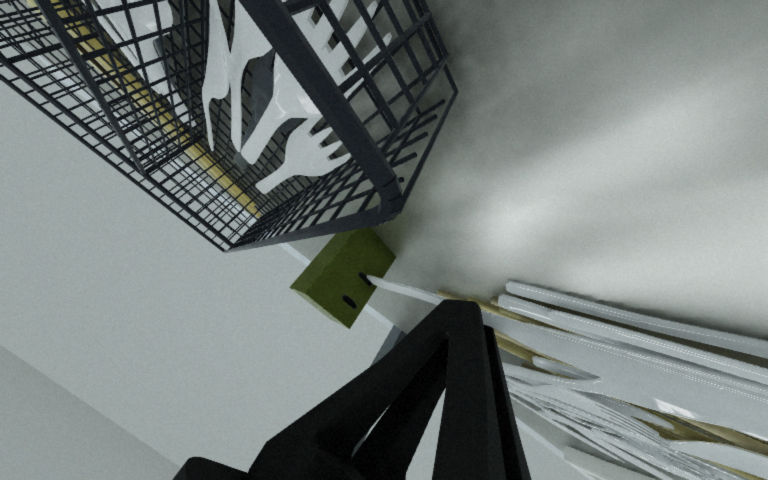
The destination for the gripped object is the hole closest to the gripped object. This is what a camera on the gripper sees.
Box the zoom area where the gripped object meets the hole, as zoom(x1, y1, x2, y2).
zoom(340, 240, 440, 340)
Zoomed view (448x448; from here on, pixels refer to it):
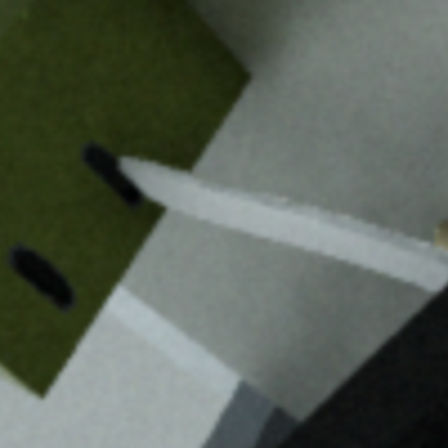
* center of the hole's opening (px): [114, 173]
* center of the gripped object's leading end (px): [135, 177]
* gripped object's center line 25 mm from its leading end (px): [233, 212]
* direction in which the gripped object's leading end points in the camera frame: [-0.56, -0.04, 0.83]
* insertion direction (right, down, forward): [-0.62, 0.05, 0.78]
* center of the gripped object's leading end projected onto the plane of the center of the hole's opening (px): [112, 174]

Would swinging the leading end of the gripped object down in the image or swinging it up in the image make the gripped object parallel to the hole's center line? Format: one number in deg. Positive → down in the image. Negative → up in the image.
5.8

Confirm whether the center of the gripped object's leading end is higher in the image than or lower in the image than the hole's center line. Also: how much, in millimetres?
0.1 mm lower

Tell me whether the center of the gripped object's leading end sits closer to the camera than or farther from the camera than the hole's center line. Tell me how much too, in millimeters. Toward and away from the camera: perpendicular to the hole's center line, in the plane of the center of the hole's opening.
0.4 mm closer

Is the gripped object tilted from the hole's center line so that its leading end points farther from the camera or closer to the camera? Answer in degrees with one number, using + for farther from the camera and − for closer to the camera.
3.2

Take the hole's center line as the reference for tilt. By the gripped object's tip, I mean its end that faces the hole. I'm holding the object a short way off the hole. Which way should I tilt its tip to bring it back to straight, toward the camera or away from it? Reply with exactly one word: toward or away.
toward
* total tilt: 6.7 deg
